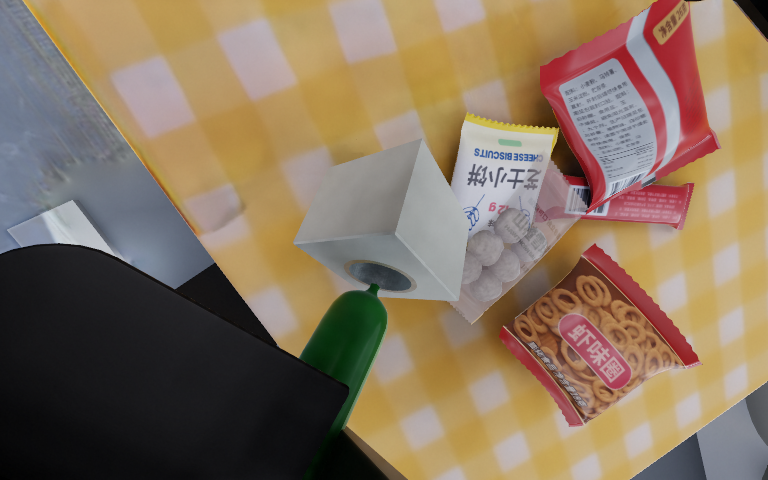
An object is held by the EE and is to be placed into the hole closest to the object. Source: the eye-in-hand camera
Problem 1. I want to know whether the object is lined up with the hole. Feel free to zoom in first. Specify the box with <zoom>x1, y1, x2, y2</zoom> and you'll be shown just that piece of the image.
<zoom>290, 240, 490, 440</zoom>
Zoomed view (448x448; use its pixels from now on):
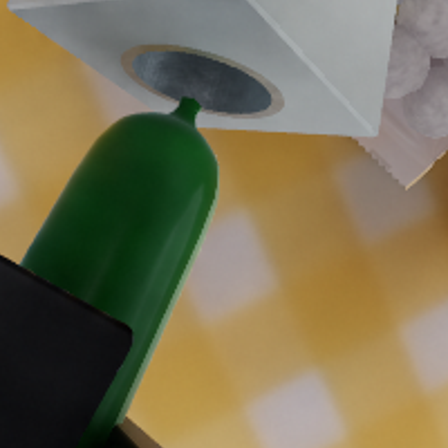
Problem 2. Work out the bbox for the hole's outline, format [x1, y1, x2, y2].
[132, 50, 271, 113]
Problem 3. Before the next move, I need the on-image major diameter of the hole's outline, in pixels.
144 px
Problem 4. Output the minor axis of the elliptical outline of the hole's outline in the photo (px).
50 px
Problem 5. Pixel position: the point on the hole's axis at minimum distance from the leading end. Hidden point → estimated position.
(199, 91)
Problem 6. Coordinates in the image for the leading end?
(193, 98)
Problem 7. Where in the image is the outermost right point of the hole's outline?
(270, 105)
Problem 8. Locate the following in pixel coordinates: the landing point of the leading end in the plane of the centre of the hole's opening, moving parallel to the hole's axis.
(195, 91)
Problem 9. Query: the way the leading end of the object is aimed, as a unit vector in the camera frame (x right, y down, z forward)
[0.42, -0.78, 0.47]
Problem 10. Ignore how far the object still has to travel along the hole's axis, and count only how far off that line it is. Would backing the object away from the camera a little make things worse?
Yes
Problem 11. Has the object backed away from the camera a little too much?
Yes
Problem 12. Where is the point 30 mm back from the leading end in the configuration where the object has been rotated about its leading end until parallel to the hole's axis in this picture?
(135, 298)
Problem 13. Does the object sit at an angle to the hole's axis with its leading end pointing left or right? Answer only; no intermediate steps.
Right
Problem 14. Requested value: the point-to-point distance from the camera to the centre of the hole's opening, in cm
9.9 cm
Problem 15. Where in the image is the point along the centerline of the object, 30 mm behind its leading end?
(98, 283)
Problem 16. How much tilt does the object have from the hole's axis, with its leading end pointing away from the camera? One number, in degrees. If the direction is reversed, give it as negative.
1
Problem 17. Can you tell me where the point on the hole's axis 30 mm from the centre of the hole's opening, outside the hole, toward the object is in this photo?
(141, 289)
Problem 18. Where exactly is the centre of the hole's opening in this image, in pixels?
(201, 84)
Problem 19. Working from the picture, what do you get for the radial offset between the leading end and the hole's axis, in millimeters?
4 mm
